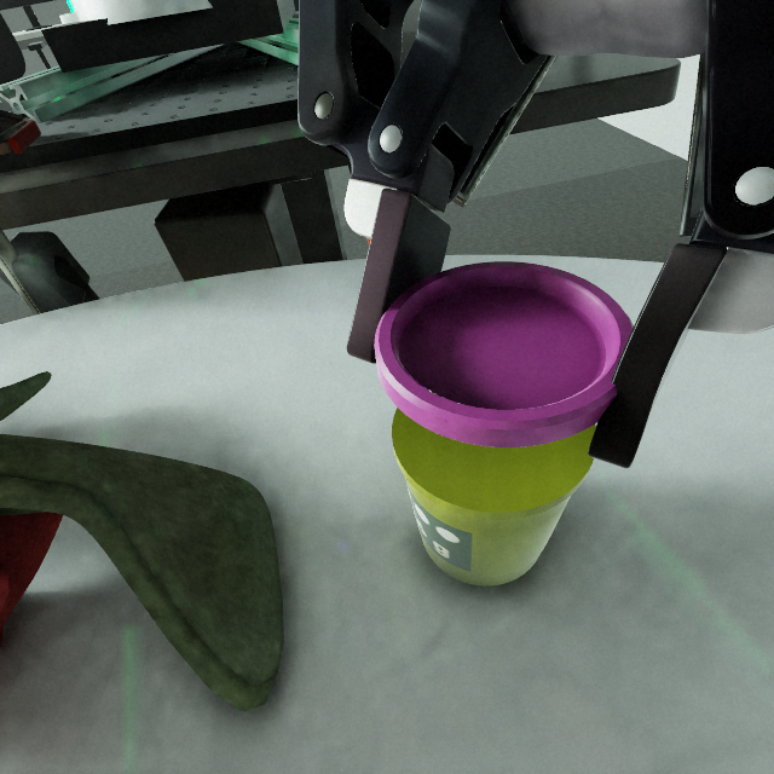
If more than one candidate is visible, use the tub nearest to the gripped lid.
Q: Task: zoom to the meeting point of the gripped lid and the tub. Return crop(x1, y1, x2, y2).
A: crop(310, 180, 760, 630)
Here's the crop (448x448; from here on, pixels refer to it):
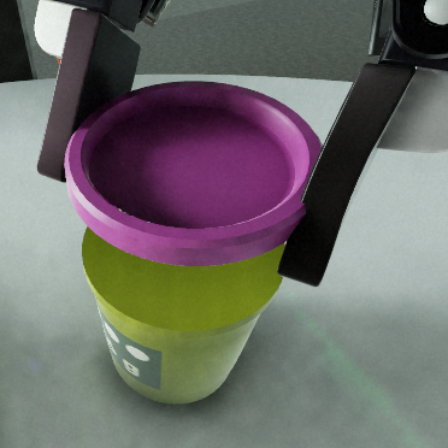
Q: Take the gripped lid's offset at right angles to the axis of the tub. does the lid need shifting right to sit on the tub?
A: no
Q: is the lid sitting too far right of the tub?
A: yes
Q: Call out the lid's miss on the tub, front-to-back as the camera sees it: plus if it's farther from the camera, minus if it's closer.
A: +2.1 mm
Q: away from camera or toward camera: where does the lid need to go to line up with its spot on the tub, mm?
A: toward camera, 2.1 mm
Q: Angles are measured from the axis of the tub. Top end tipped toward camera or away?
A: toward
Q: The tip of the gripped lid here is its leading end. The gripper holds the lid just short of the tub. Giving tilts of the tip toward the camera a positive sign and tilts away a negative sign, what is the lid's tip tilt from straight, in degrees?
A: -2°
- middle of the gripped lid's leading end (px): (186, 170)
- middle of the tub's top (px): (179, 242)
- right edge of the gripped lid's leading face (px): (318, 174)
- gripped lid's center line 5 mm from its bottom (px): (187, 151)
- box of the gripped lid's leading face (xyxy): [67, 101, 318, 267]
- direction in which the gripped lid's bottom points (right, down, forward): [0.12, 0.70, 0.71]
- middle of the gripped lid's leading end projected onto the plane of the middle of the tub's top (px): (183, 236)
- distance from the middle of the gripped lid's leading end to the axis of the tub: 2.2 mm
